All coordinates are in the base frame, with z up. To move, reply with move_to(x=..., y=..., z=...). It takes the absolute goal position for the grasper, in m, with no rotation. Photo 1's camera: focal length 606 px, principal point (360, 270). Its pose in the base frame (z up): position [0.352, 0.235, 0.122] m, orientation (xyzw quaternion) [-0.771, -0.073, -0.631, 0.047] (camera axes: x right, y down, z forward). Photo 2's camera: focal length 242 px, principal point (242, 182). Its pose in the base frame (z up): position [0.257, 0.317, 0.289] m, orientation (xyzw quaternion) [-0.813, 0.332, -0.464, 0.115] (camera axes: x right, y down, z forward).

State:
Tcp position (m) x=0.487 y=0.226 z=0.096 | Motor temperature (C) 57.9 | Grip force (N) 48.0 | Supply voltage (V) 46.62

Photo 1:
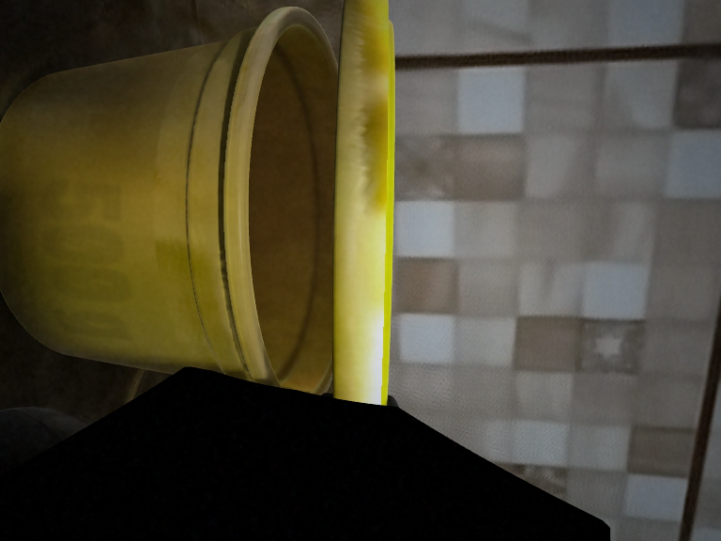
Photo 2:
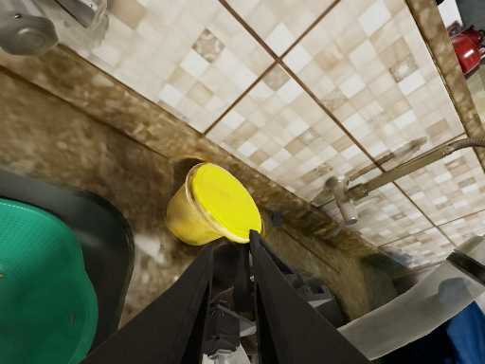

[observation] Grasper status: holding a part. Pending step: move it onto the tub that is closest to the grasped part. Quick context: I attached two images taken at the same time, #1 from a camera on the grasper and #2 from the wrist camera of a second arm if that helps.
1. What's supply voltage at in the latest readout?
46.62 V
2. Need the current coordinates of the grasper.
x=0.487 y=0.226 z=0.096
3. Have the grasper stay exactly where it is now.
move_to(x=0.487, y=0.226, z=0.096)
